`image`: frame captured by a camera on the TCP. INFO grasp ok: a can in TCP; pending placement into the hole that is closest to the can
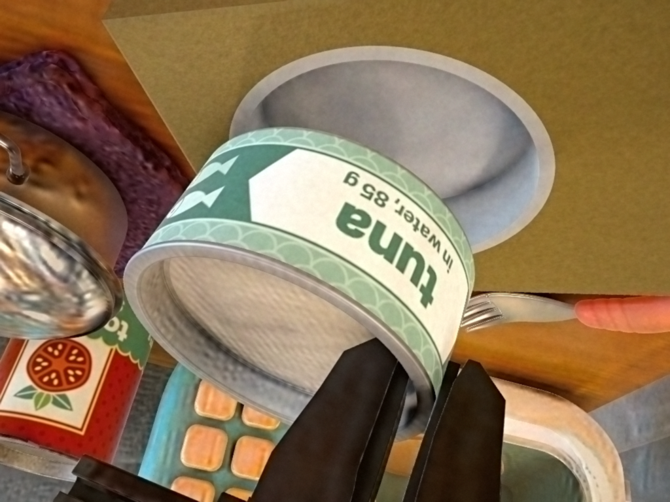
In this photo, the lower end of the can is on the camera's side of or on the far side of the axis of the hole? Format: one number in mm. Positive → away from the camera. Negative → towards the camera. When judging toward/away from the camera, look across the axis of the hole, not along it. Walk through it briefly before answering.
Leading end at [333, 239], hole at [386, 175]
Gap along the axis ≈ 18.5 mm
Pushed straight in, it lands at [346, 175]
Its miss has a component of 6.2 px away from the camera
Scale that way ≈ 2.69 px/mm
Offset = 6.2 / 2.69 = 2.3 mm
Final answer: 2.3
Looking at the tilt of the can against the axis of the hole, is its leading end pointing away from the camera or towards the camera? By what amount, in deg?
3° away
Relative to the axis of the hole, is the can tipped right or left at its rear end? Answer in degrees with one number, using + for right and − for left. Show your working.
Leading end at [333, 239]
30 mm back along its center line: [275, 351]
If it were straight, that would be at [308, 364]
The difference has a component of 34.5 px left
At about 5.08 px/mm, that's 34.5 / 5.08 = 6.8 mm
Its rear end leans asin(6.8 / 30) = 13° that way, so its leading end points right
Final answer: -13
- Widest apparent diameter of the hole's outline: 297 px
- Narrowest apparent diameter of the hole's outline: 193 px
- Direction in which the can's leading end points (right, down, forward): [0.38, -0.74, 0.56]
